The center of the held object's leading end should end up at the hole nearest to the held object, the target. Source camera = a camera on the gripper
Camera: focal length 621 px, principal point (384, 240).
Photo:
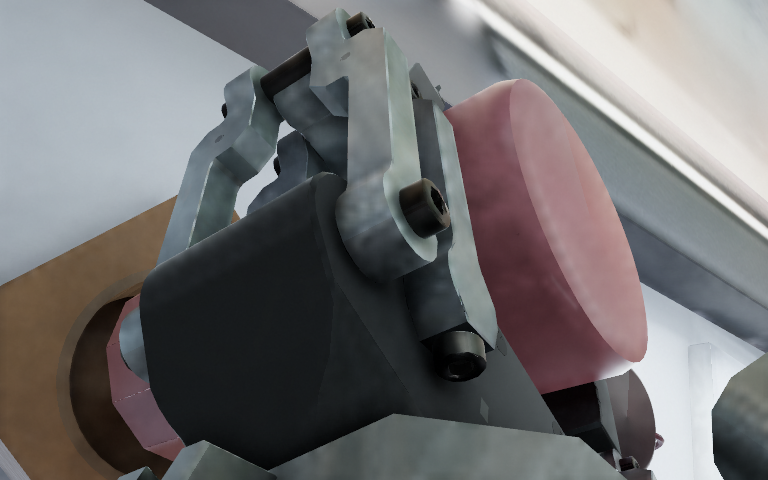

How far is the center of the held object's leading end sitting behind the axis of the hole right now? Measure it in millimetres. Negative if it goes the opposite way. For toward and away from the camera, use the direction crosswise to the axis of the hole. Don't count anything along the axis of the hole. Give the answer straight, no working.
0.4
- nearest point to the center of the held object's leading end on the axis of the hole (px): (194, 371)

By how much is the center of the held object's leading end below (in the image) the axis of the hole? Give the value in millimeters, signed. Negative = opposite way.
-1.0

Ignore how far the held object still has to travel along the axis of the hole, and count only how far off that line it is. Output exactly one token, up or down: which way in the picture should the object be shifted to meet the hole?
down
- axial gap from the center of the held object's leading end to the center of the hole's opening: 11.0 mm
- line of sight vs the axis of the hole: 21°

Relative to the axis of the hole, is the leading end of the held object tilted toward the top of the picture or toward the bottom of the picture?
down

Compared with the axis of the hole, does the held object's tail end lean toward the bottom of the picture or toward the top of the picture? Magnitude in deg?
3° up
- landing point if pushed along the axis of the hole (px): (181, 372)

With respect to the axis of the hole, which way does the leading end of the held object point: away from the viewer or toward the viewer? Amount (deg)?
17° toward

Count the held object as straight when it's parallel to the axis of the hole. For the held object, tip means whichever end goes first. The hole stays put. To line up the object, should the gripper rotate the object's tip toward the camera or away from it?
Rotate the tip 17° away from the camera.
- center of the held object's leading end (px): (194, 368)
